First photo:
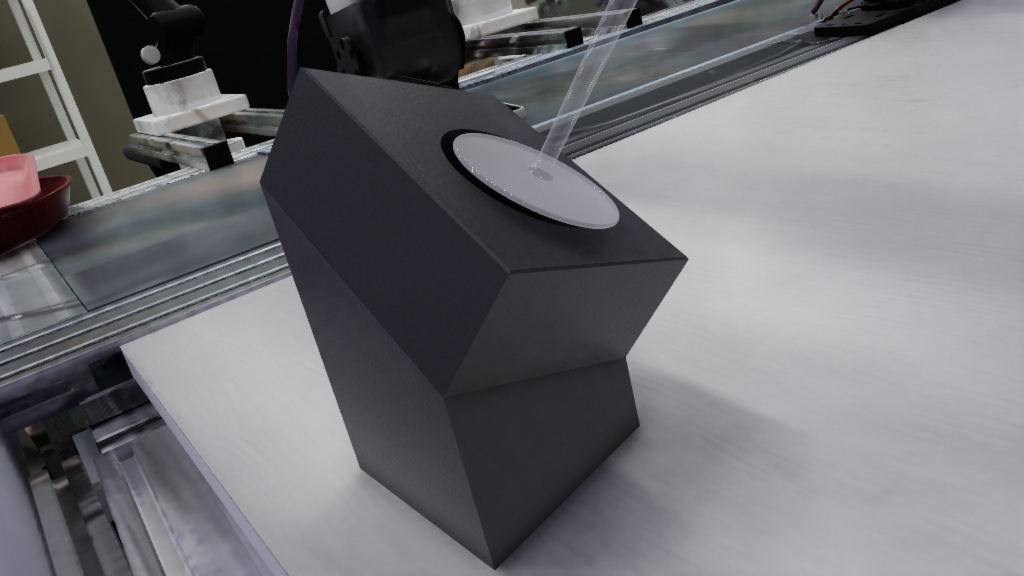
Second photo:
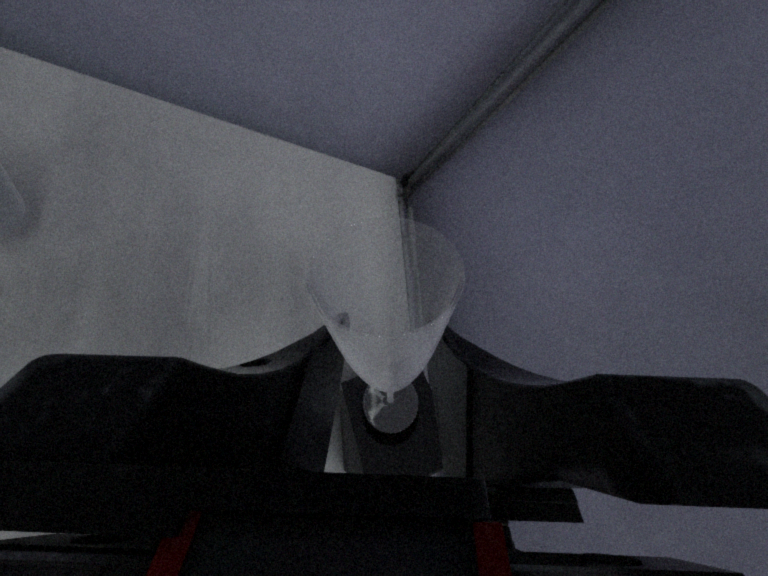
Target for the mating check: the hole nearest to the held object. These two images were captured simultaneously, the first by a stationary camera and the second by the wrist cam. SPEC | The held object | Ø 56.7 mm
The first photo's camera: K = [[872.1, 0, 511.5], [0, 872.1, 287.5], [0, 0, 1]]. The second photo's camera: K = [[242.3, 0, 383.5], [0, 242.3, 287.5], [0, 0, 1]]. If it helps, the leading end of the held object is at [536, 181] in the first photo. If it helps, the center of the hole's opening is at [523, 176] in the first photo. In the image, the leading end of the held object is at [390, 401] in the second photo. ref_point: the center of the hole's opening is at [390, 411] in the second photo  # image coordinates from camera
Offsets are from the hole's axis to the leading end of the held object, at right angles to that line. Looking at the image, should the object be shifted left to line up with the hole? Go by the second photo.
Yes
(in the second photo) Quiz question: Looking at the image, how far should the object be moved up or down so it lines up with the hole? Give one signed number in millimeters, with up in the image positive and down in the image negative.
-9 mm
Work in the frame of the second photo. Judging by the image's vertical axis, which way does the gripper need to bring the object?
Down
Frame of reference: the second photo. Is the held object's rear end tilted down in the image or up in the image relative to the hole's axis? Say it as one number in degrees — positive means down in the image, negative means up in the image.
3.3
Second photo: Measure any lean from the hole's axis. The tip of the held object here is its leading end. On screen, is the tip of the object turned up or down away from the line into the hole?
up
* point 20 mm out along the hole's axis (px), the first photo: [550, 122]
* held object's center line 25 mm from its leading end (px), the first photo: [571, 109]
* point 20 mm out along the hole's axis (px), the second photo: [389, 406]
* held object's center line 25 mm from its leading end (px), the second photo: [390, 395]
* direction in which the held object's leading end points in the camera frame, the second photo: [0.03, 0.60, 0.80]
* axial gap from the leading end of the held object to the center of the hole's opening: 3 mm
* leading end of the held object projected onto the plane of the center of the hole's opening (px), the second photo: [390, 402]
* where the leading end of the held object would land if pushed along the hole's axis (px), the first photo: [531, 190]
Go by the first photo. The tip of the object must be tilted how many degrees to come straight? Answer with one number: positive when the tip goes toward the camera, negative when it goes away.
-2.9°
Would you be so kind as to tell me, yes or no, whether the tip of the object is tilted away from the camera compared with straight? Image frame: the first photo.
No
